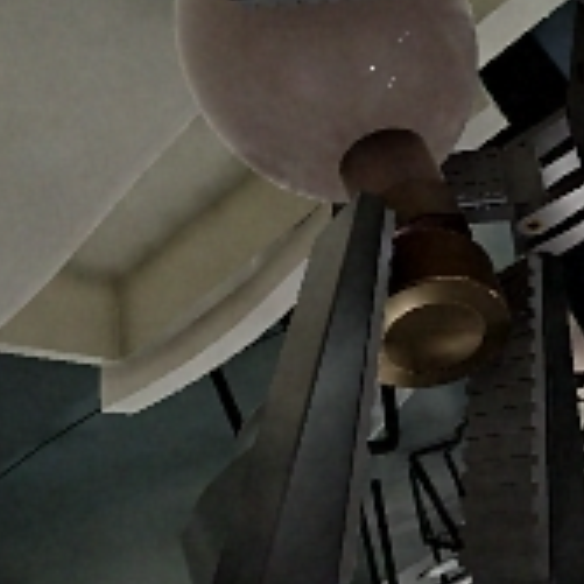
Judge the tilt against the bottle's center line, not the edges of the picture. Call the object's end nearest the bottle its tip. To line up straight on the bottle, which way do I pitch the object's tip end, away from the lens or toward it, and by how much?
Toward the lens, 17°

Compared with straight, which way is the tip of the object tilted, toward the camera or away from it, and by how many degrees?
Away from the camera, 17°

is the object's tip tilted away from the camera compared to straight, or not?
yes

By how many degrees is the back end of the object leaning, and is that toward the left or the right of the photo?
7°, toward the left.

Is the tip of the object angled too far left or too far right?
Too far right

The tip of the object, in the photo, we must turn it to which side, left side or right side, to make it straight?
left

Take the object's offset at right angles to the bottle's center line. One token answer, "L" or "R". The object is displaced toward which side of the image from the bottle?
L

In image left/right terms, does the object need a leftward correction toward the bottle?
No
